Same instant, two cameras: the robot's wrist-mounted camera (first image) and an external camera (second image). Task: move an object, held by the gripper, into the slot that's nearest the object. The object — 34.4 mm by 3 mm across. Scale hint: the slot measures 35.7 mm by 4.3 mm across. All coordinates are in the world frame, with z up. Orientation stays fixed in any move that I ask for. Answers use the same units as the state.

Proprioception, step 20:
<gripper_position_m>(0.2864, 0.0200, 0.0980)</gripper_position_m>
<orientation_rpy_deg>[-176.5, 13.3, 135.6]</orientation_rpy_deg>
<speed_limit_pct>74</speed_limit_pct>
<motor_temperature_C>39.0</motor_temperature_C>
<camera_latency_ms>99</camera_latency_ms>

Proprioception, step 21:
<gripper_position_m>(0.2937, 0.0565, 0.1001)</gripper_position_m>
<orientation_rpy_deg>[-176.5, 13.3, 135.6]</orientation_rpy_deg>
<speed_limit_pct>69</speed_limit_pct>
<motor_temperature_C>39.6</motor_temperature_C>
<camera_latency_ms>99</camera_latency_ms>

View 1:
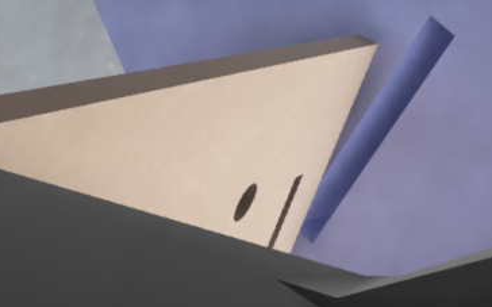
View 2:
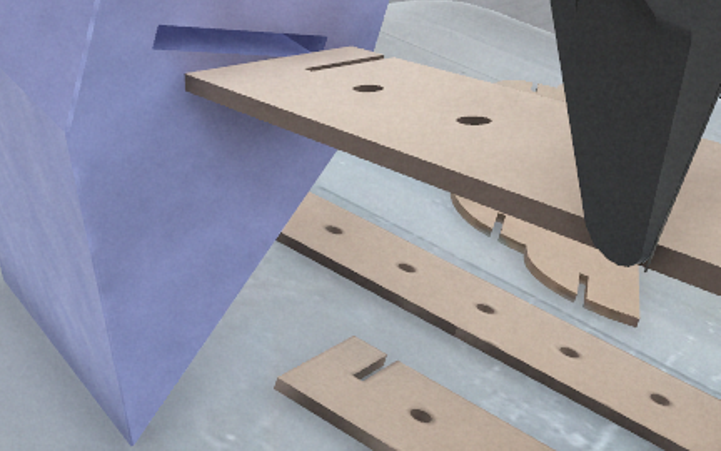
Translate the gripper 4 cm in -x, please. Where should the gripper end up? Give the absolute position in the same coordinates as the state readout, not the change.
(0.2537, 0.0565, 0.1001)

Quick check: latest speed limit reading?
69%
